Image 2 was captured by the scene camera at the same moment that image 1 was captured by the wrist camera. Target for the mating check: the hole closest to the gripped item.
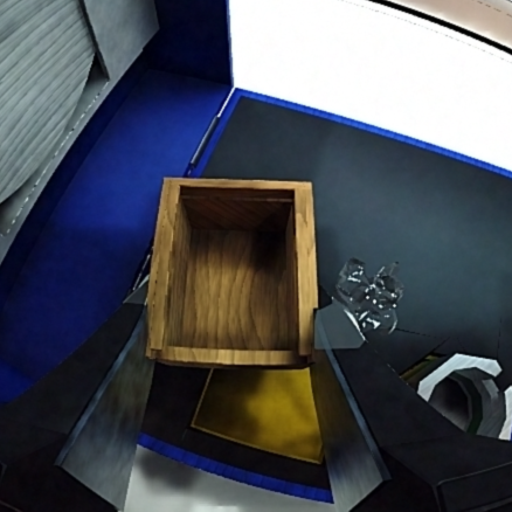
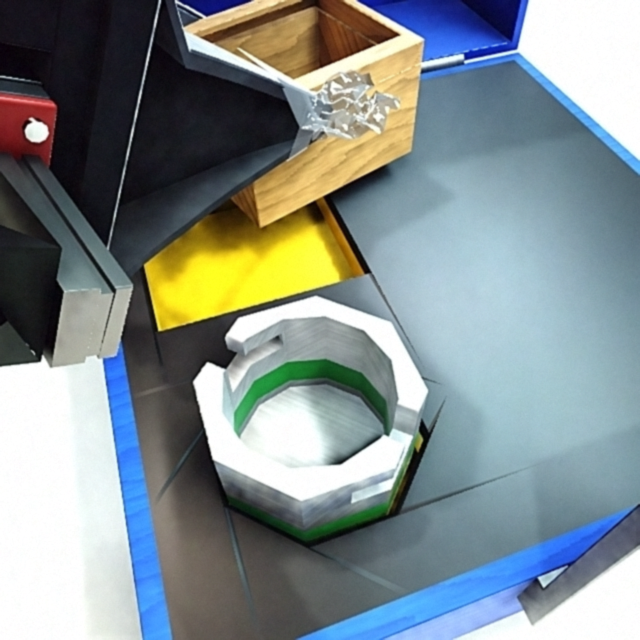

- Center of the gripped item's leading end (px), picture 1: (236, 294)
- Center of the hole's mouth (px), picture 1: (279, 377)
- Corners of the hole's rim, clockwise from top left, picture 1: (238, 284), (363, 321), (323, 467), (186, 428)
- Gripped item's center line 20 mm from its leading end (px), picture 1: (234, 278)
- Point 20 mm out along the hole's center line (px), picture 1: (284, 374)
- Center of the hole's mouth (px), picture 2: (241, 237)
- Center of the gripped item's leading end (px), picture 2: (293, 149)
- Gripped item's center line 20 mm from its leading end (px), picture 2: (289, 87)
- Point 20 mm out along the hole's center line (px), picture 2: (232, 180)
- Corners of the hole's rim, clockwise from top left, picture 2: (126, 206), (310, 163), (370, 272), (154, 332)
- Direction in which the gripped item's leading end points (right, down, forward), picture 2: [0.02, 0.61, 0.79]
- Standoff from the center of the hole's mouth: 7.6 mm
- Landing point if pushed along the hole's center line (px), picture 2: (295, 169)
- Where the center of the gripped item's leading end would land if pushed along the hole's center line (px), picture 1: (237, 299)
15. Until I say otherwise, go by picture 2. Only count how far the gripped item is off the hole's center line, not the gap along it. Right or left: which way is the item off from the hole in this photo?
It's off to the right.
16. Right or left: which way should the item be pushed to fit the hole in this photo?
It should be pushed to the left.
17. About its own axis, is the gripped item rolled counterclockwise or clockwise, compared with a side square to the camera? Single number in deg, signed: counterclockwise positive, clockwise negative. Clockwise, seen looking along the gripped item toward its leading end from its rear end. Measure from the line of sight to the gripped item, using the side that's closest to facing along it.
32
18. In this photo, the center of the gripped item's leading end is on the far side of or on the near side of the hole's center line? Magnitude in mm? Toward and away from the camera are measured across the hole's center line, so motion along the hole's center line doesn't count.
27.9 mm to the far side
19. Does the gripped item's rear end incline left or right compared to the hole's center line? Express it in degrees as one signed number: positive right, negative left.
0
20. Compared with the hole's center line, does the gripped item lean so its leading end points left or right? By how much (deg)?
0°
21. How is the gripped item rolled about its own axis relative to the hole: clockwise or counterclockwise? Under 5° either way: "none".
Counterclockwise
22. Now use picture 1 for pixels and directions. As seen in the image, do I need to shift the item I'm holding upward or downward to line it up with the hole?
downward
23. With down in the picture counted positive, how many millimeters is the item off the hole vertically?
-29.1 mm
